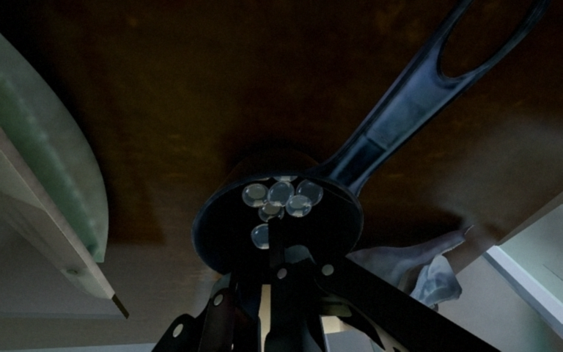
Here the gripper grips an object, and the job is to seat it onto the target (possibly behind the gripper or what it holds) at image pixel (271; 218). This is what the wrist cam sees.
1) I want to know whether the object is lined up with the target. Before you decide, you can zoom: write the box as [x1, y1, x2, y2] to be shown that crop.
[230, 170, 330, 270]
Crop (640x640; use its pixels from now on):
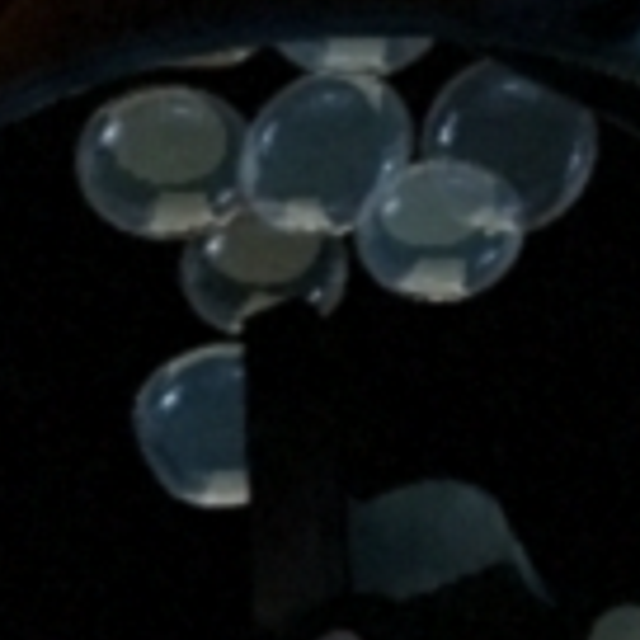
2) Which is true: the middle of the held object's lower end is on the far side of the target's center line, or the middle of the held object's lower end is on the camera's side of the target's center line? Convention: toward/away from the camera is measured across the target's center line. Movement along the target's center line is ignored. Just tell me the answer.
far side
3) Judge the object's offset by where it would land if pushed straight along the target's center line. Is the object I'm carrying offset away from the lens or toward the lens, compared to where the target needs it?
It's offset away from the lens.
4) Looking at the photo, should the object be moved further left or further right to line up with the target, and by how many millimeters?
Further right, 4.3 mm
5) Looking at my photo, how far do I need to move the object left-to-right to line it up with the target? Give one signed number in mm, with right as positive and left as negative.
+4.3 mm
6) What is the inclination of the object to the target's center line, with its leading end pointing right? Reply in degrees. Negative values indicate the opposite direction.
-1
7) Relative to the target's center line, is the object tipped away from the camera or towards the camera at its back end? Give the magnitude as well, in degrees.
towards, 10°
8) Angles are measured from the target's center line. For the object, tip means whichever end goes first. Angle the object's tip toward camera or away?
toward
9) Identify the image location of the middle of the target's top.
(266, 307)
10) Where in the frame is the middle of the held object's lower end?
(227, 401)
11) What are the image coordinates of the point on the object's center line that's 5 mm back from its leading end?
(228, 436)
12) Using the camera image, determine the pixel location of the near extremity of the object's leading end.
(225, 333)
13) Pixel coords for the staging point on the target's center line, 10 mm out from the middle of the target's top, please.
(269, 381)
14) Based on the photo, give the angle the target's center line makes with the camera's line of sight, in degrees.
48°
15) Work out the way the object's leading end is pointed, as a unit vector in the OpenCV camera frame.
[-0.08, -0.43, 0.90]
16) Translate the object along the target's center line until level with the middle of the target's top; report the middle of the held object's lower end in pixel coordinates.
(227, 322)
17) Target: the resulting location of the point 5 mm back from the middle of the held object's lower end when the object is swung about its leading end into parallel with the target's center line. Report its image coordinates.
(227, 442)
